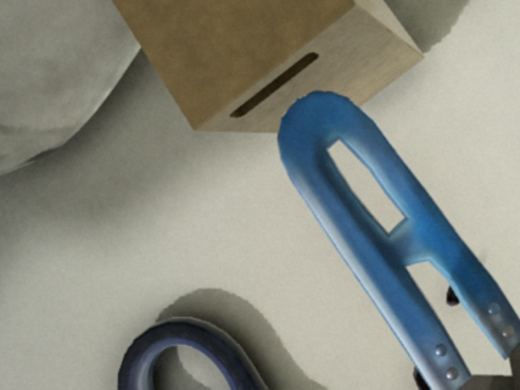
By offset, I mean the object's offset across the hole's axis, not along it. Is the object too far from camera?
No
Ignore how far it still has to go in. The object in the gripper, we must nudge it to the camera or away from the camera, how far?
Away from the camera, 6.0 mm.
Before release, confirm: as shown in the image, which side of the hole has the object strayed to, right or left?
Right
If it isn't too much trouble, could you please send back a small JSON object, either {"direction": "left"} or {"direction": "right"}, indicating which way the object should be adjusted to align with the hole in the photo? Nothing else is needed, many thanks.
{"direction": "left"}
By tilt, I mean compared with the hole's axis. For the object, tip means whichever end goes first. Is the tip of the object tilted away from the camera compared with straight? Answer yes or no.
no
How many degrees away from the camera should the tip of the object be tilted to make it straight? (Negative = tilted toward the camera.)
3°
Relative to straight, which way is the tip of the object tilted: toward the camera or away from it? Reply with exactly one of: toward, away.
toward
